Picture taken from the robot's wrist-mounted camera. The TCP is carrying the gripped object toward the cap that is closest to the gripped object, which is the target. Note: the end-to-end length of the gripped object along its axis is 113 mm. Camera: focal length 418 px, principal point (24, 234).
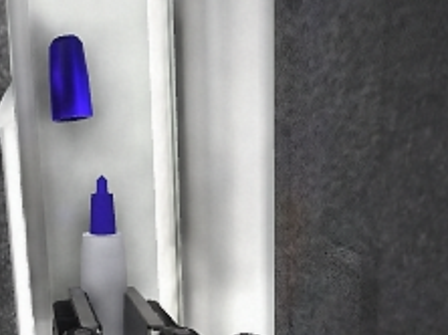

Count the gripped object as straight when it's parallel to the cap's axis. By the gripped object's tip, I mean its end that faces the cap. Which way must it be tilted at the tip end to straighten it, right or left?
left

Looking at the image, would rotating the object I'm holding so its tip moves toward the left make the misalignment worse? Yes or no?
No

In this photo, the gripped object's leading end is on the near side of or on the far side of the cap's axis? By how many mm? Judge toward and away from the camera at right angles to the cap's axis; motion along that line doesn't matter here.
Unclear from this view: somewhere between 14.0 mm to the near side and 12.0 mm to the far side. I'd look again from closer, or from another side.

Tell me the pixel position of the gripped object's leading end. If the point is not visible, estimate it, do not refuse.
(101, 174)

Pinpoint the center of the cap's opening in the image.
(72, 119)

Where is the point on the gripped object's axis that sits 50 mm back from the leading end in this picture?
(104, 304)

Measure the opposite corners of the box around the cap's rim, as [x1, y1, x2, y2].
[56, 116, 88, 121]

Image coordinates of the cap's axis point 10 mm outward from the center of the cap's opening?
(75, 146)

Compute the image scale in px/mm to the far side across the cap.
0.3

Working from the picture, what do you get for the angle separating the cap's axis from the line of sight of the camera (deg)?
83°

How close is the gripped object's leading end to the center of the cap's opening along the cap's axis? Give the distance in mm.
21.6 mm

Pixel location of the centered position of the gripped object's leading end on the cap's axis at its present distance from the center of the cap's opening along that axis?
(78, 177)

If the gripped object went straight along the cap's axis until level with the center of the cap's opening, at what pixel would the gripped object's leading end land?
(96, 115)
